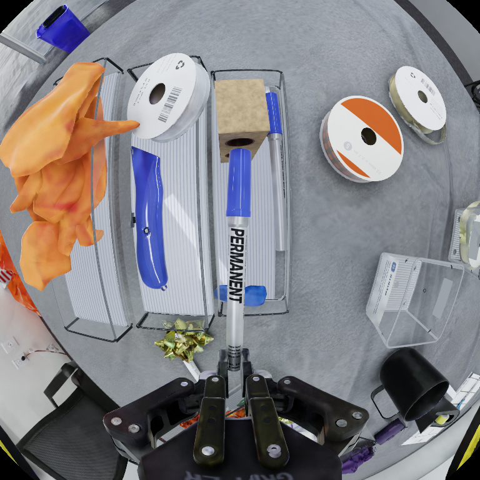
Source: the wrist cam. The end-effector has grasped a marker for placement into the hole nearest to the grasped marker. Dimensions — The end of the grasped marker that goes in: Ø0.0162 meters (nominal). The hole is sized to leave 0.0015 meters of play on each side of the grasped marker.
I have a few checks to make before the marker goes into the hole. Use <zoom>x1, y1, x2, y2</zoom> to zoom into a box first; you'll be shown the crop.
<zoom>160, 130, 280, 250</zoom>
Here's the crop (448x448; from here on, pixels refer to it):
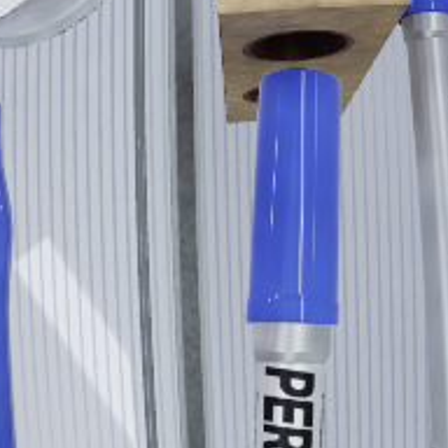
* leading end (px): [300, 81]
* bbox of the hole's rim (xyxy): [248, 31, 348, 60]
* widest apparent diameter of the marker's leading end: 82 px
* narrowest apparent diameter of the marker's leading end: 28 px
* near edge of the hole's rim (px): [297, 32]
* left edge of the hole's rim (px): [248, 51]
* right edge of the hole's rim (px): [348, 42]
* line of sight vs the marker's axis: 70°
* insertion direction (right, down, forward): [-0.09, -0.98, -0.16]
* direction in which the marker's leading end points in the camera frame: [0.03, -1.00, -0.05]
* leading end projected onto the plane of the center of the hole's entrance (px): [297, 46]
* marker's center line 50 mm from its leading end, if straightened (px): [323, 339]
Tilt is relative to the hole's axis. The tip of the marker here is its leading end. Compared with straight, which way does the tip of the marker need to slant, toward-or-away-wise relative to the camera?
Toward the camera
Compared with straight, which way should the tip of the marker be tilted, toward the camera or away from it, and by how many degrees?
Toward the camera, 6°
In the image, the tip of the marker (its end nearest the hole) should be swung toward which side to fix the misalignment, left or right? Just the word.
left
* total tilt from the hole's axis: 9°
